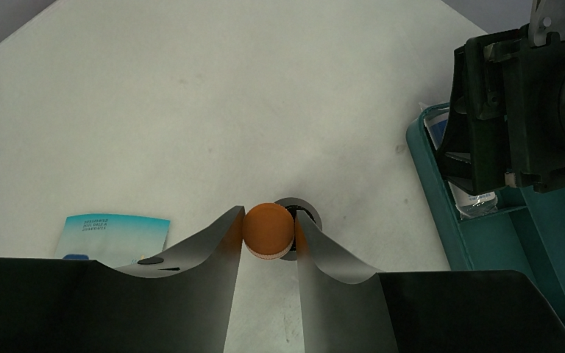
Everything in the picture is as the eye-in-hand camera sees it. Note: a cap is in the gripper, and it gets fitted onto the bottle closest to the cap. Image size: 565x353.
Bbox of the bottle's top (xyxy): [276, 206, 315, 247]
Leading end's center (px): [269, 234]

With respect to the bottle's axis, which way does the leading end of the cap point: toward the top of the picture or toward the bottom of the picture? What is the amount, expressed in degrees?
Down, 12°

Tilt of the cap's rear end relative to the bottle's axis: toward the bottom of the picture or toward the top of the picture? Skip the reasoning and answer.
Up
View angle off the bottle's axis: 6°
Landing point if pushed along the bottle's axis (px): [269, 234]

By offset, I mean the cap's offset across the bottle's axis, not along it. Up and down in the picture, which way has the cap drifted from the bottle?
Down

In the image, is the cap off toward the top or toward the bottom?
Bottom

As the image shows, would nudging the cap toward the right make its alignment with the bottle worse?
No
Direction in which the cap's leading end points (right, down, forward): [-0.01, 0.41, 0.91]

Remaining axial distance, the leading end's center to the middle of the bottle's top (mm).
Can't tell exactly when looking along the axis: about 0 to 7 mm. A look from the side would help.
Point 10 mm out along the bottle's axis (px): [297, 226]
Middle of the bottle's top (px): [295, 226]
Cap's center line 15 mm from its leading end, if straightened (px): [269, 234]
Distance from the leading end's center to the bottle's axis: 16.5 mm
